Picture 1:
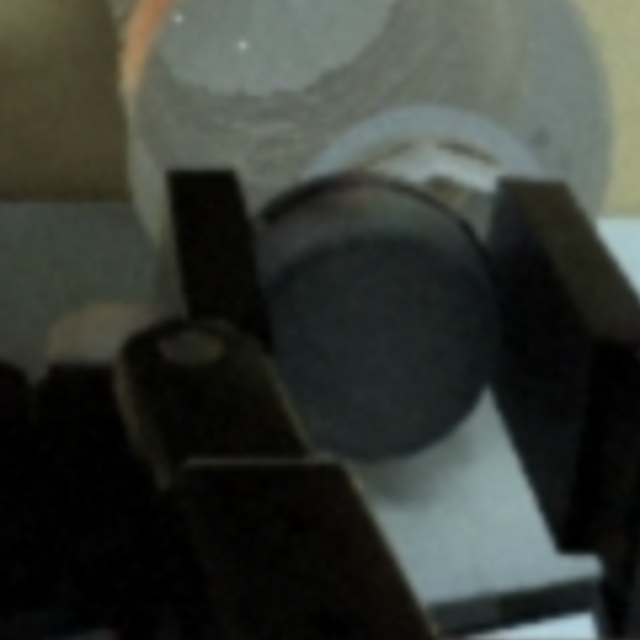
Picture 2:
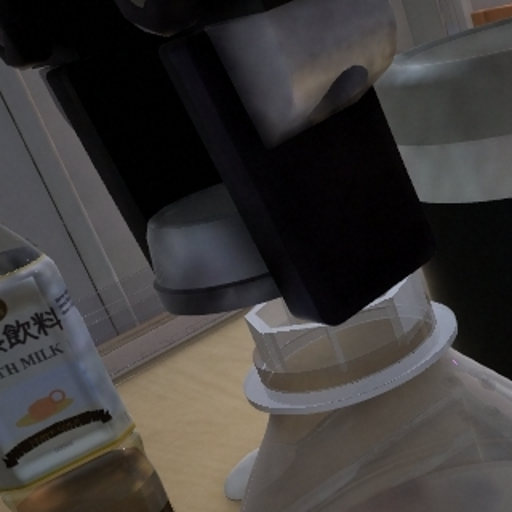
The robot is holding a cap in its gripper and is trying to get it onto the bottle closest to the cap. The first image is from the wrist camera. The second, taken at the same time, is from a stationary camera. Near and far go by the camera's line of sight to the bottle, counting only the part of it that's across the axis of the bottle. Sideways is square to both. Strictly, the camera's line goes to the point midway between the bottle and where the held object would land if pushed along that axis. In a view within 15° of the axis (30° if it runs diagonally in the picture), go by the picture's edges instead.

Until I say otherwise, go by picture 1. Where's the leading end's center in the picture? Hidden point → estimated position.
(354, 306)
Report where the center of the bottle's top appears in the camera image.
(438, 270)
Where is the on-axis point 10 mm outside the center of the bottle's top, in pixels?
(458, 306)
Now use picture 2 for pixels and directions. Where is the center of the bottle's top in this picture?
(330, 291)
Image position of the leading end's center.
(268, 269)
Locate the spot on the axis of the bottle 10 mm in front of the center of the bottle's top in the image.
(306, 225)
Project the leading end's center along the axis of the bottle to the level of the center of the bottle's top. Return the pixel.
(277, 294)
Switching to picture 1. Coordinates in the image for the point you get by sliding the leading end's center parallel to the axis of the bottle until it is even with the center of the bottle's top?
(348, 292)
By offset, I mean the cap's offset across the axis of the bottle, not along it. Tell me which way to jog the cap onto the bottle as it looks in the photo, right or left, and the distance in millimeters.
Right, 10 millimeters
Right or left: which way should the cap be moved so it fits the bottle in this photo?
right
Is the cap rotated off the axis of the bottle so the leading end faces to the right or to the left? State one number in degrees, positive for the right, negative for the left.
-0.6
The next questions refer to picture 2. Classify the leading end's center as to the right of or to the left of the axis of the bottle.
left
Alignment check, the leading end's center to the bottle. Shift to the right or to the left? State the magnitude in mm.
right, 7 mm
